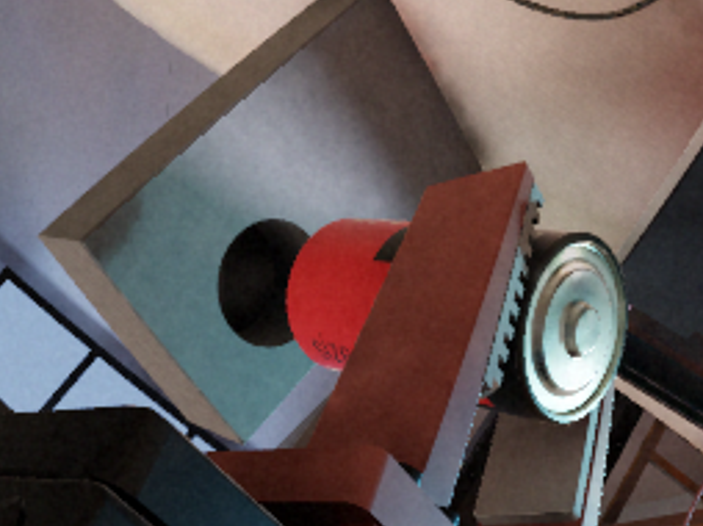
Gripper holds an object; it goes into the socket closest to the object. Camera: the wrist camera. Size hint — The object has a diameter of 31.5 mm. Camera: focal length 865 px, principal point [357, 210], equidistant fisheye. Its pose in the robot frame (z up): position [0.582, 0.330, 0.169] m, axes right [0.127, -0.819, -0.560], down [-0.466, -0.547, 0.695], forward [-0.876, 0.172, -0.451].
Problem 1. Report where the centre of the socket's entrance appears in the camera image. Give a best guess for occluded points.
[273, 283]
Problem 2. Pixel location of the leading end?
[346, 294]
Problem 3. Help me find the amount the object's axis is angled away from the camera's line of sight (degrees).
41
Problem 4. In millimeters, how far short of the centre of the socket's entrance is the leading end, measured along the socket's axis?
40.3 mm
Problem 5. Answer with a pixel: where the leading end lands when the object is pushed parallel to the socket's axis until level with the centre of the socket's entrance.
[242, 278]
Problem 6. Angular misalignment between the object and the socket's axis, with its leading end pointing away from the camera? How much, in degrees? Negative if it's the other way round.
-1
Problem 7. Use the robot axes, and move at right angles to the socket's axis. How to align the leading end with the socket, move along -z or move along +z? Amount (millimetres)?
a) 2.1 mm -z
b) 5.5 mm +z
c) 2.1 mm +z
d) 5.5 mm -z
d
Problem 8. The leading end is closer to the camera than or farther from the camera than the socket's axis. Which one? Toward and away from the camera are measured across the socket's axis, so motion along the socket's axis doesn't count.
Closer
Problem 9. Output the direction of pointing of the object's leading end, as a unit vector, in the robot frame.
[-0.73, 0.68, 0.00]
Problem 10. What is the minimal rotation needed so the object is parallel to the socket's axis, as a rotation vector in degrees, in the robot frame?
[0, 0, 1]
